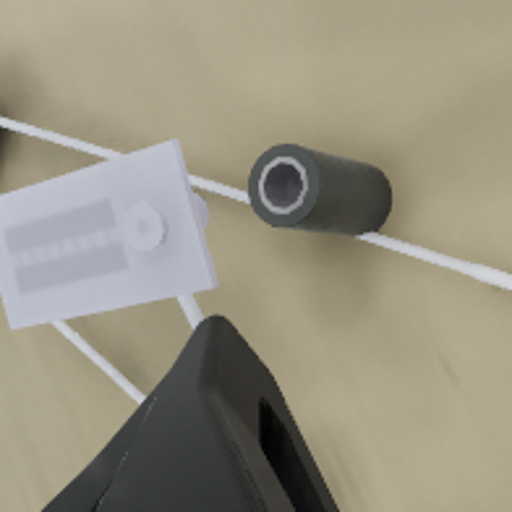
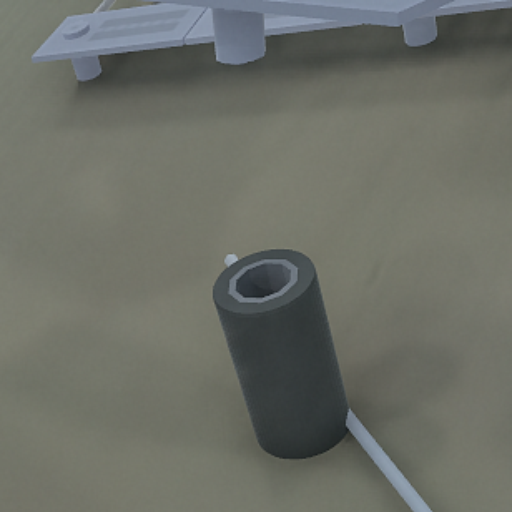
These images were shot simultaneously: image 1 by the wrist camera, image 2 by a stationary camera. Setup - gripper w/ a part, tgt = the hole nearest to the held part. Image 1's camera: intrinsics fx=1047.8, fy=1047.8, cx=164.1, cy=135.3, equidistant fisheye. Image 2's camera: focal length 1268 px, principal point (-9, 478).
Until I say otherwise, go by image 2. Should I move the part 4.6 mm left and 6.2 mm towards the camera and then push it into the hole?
Not yet. Tilt the part's tail end 11 degrees left and 10 degrees towards the camera, pivoting on its leading end. Then make that move, and guide it straight in.
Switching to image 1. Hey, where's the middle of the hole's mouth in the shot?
(282, 185)
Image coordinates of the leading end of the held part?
(191, 213)
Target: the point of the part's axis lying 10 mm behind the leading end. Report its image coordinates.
(151, 225)
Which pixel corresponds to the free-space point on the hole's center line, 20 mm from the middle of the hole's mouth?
(214, 172)
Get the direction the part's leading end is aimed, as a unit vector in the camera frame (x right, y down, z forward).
[0.56, -0.10, 0.82]
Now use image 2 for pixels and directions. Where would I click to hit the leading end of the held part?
(240, 55)
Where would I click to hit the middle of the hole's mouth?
(262, 280)
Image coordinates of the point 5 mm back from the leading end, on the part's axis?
(238, 15)
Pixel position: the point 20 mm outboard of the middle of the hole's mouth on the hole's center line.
(229, 157)
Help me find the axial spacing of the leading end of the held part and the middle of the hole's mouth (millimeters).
29.8
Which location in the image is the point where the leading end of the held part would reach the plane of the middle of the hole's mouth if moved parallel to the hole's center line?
(289, 246)
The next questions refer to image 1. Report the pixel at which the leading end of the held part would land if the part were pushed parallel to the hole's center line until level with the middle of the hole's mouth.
(297, 227)
